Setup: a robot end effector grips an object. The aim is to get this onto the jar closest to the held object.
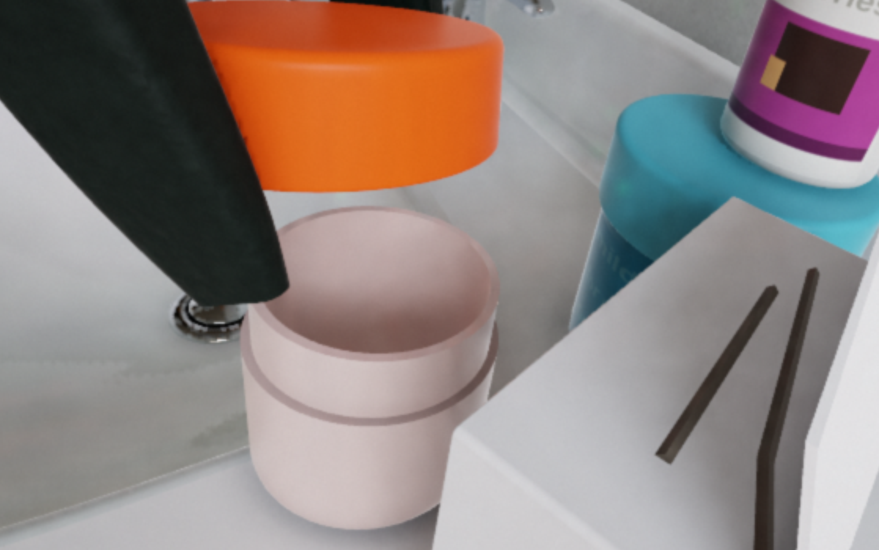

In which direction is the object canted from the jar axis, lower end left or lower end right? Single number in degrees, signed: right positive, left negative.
4

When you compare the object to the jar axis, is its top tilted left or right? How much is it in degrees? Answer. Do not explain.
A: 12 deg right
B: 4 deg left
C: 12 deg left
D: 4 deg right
B

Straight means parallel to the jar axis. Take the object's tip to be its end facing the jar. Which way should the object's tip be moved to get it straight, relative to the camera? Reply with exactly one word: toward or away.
away

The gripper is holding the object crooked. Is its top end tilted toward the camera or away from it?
away

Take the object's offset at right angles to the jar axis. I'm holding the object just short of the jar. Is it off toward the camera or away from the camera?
It's off toward the camera.

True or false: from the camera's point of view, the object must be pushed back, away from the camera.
True
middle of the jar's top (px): (379, 272)
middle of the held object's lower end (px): (330, 133)
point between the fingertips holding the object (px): (339, 205)
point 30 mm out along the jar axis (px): (387, 142)
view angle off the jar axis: 52 deg
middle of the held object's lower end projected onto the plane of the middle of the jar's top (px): (329, 294)
